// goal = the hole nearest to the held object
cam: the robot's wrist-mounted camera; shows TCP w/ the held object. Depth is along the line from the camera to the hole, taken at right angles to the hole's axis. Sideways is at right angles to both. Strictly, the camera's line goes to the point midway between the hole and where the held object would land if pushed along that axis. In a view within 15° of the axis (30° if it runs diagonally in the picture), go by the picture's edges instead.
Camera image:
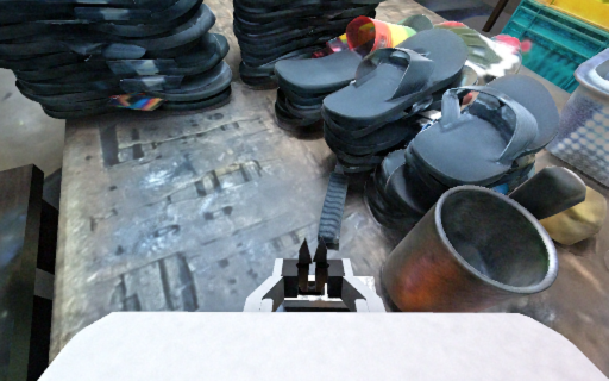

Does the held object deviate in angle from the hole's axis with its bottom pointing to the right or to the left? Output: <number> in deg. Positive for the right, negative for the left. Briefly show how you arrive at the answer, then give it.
Bottom at (311,289)
50 mm back along its center line: (312,271)
If it were straight, that would be at (318,271)
The difference has a component of 5.6 px to the left
At about 1.45 px/mm, that's 5.6 / 1.45 = 3.9 mm
Its back end leans asin(3.9 / 50) = 4° that way, so its bottom points to the right
Answer: 4
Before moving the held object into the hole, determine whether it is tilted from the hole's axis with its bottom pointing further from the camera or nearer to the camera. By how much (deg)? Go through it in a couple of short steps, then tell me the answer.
If it were straight, the held object would be seen about 15° from end-on
It's seen about 14° from end-on
Its back end leans 15 - 14 = 1° nearer to the camera, so its bottom points further from the camera
Answer: 1° further
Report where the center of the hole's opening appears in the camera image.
(311,287)
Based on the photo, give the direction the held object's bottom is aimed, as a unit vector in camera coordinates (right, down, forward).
[0.01, 0.58, 0.82]
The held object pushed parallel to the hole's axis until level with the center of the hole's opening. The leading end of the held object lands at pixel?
(310,290)
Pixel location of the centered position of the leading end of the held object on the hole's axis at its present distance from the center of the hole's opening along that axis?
(311,287)
